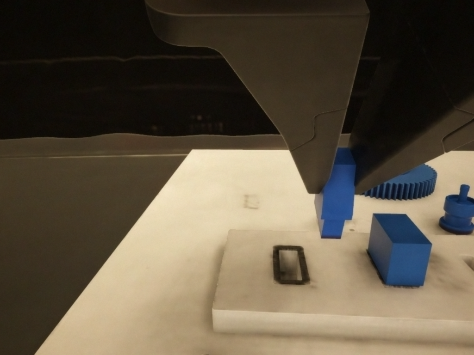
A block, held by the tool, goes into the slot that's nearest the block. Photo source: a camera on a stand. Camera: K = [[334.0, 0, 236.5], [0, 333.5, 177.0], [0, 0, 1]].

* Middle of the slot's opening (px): [289, 263]
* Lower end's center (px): [326, 219]
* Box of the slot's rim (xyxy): [278, 248, 302, 280]
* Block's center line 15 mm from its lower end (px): [332, 185]
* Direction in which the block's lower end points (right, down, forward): [0.02, 0.81, 0.59]
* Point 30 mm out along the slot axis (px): [293, 187]
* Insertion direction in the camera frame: [0.02, 0.94, 0.35]
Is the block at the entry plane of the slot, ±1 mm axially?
No
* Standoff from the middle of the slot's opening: 17.2 mm
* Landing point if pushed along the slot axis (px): [323, 260]
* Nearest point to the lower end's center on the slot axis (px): [291, 221]
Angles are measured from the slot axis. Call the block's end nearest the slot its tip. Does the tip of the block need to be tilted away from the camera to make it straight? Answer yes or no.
no
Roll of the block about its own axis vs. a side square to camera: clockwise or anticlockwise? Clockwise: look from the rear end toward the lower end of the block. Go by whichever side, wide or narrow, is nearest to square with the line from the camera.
Anticlockwise
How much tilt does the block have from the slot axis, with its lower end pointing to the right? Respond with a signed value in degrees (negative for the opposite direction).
-3
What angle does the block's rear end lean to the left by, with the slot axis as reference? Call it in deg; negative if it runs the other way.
-3
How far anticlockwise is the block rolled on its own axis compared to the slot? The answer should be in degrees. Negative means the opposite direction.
1
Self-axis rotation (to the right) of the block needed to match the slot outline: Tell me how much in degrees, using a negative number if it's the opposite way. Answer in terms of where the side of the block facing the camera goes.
-1
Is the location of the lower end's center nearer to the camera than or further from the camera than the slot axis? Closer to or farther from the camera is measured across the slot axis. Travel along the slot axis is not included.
Further
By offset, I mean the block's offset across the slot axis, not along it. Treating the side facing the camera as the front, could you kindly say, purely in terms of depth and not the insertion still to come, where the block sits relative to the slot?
Behind it
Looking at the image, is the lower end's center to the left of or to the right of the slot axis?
Right
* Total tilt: 16°
